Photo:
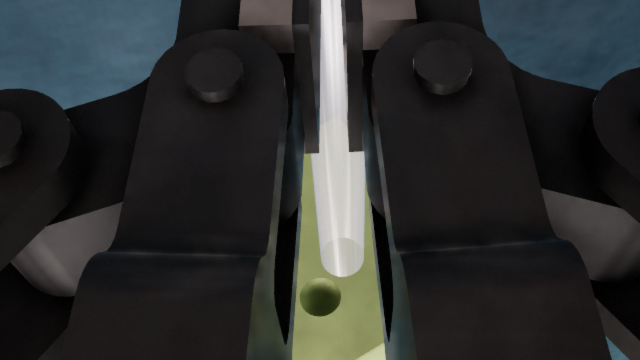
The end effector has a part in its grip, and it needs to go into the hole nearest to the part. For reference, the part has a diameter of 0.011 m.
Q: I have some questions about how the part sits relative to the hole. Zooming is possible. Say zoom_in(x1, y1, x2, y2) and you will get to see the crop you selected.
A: zoom_in(230, 170, 410, 350)
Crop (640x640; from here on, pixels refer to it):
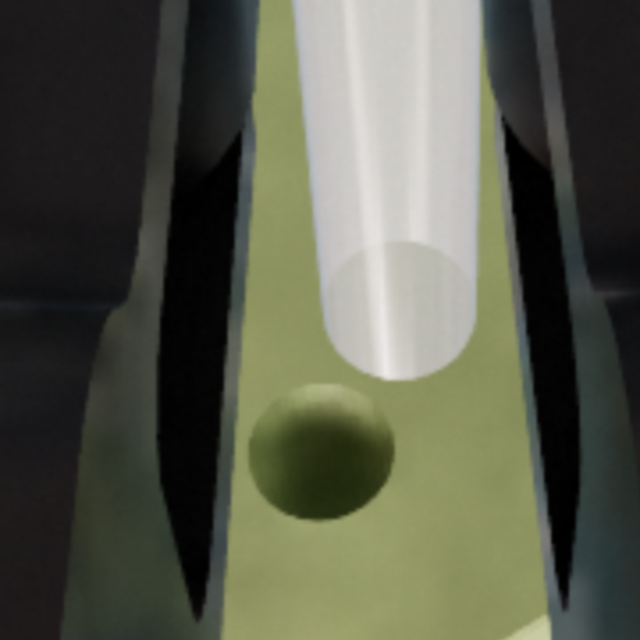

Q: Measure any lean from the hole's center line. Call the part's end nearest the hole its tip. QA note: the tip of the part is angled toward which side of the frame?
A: Left

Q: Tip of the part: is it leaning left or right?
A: Left.

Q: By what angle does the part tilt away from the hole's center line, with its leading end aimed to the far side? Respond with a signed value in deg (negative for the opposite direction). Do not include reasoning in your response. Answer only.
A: 1.0

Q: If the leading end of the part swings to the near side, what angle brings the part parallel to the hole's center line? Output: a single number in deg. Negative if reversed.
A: 1.0

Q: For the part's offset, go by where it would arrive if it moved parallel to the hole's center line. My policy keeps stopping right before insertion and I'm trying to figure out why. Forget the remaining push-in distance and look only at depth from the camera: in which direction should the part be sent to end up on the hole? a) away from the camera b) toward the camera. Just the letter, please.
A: a

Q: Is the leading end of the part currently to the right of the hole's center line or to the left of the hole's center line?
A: right

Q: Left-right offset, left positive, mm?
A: -8.1 mm

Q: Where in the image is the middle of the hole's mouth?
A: [321, 451]

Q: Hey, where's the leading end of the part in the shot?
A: [399, 309]

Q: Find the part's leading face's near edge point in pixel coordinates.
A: [415, 378]

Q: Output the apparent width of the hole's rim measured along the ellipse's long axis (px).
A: 147 px

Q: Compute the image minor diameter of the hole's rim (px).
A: 135 px

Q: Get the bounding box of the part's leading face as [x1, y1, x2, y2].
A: [322, 240, 476, 379]

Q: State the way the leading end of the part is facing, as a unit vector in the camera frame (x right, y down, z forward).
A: [0.04, 0.52, 0.85]

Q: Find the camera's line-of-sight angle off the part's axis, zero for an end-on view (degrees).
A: 25.6 deg

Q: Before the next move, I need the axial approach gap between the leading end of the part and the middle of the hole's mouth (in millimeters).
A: 26.7 mm

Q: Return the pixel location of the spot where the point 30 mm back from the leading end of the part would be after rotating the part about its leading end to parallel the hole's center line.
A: [364, 99]

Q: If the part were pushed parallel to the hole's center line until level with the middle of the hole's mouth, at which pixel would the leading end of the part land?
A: [424, 454]

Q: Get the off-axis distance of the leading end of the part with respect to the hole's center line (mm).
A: 8.4 mm
